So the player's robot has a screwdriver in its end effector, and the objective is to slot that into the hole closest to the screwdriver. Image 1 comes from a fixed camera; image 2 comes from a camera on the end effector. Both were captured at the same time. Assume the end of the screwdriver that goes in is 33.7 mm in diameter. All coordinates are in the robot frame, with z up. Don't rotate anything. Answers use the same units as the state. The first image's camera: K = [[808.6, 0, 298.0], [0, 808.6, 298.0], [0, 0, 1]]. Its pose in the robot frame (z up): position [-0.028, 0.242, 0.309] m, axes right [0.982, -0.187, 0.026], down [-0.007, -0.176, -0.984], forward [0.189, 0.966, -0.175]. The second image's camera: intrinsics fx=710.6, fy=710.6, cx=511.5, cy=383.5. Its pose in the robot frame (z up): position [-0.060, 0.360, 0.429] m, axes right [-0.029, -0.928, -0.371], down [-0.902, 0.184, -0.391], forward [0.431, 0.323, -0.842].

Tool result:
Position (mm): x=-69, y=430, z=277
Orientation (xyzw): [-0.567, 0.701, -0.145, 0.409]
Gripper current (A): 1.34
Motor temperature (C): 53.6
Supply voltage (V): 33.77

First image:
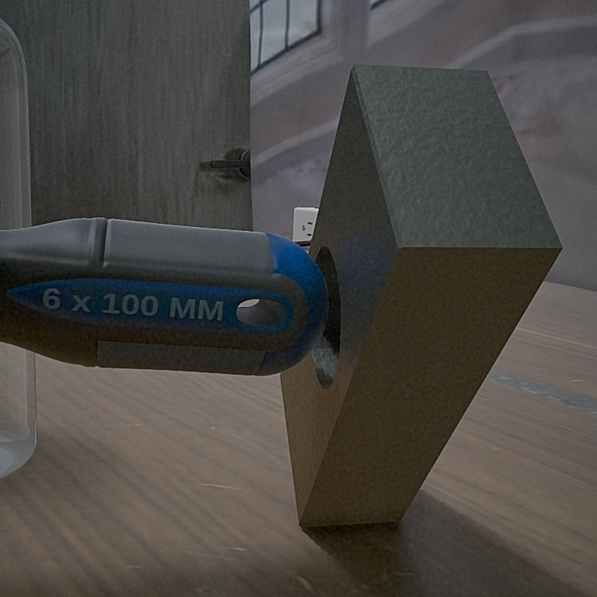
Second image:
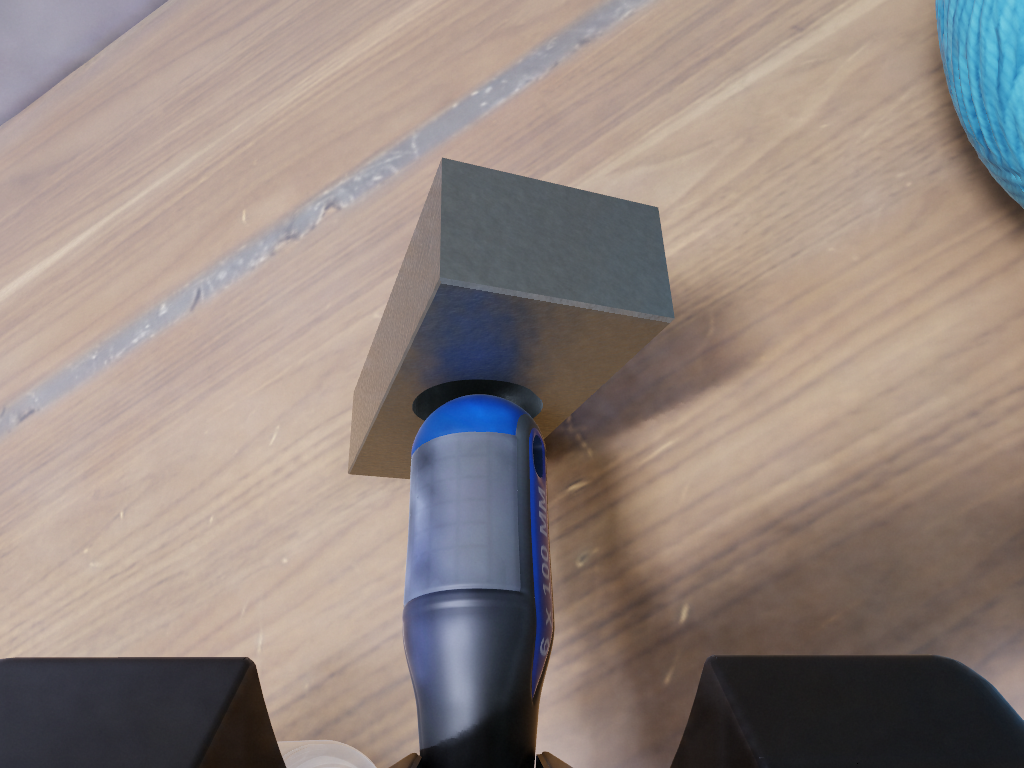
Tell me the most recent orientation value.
[-0.567, 0.701, -0.145, 0.409]

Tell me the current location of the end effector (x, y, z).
x=-69, y=430, z=277
